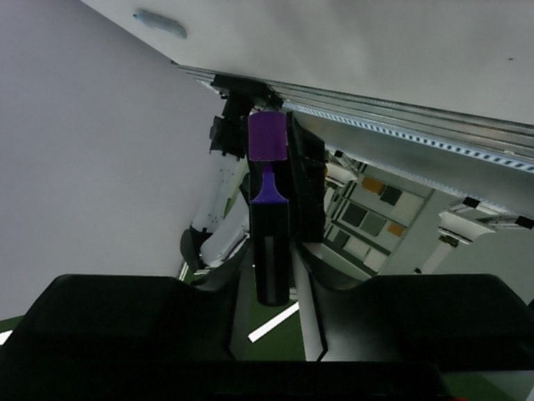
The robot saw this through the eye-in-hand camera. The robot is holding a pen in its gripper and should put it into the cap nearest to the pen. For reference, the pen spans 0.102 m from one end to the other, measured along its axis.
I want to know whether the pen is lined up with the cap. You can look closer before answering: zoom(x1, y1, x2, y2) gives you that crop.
zoom(200, 110, 300, 210)
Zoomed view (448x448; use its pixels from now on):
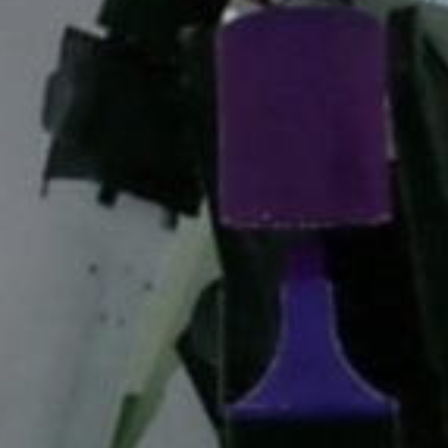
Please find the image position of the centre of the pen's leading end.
(305, 241)
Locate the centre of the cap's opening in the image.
(305, 220)
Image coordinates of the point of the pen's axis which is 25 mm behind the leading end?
(311, 397)
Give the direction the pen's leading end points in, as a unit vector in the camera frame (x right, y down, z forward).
[-0.04, -1.00, -0.03]
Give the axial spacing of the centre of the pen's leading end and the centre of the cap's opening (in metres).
0.003 m
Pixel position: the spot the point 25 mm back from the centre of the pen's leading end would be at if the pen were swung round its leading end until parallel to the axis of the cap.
(308, 396)
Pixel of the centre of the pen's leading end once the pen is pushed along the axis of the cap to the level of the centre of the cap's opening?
(305, 220)
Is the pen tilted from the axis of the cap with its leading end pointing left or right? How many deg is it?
Left, 1 degree
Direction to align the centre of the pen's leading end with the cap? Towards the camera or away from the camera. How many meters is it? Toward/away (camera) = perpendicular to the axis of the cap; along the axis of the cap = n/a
Unclear from this view: probably between 0.004 m towards and 0.014 m away. I'd look again from closer, or from another side.
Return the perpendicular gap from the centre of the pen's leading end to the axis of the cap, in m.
0.000 m
